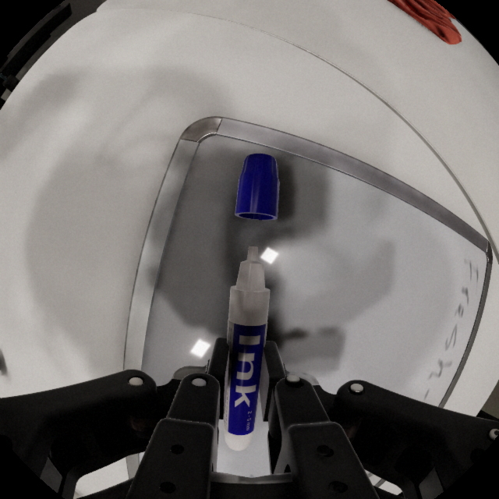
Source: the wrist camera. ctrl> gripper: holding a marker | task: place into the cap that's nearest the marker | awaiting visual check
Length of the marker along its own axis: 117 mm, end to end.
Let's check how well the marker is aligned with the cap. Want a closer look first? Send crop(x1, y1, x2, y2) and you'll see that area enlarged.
crop(200, 210, 330, 340)
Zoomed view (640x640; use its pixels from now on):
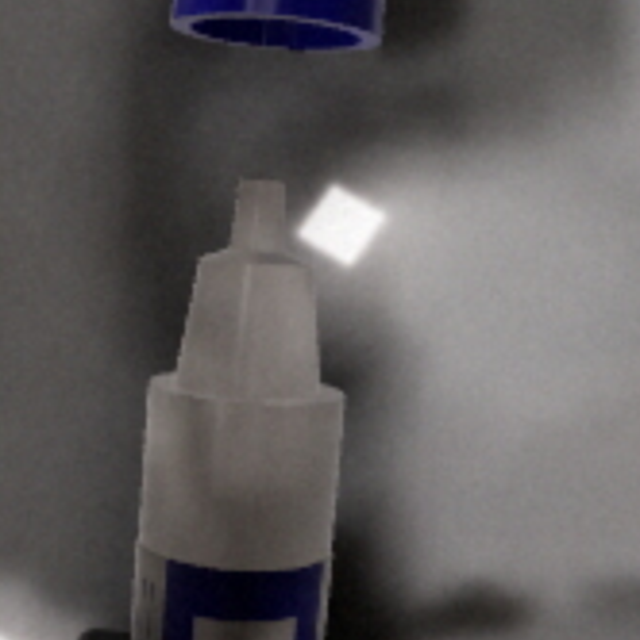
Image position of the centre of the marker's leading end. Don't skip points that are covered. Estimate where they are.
(262, 181)
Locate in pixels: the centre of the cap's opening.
(275, 33)
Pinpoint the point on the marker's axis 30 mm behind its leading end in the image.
(236, 510)
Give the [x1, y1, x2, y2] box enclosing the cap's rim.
[190, 17, 361, 48]
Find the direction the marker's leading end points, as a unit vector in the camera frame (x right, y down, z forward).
[0.08, -1.00, 0.03]
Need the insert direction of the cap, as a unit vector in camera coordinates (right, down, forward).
[0.09, -1.00, 0.01]
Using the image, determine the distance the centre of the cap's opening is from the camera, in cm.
9.2 cm
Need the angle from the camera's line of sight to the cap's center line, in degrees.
81°
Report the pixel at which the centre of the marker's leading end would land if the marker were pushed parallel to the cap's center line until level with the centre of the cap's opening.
(275, 38)
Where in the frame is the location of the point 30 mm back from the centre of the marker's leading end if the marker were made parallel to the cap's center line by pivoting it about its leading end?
(233, 508)
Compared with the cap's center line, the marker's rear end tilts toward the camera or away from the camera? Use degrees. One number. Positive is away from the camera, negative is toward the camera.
-1
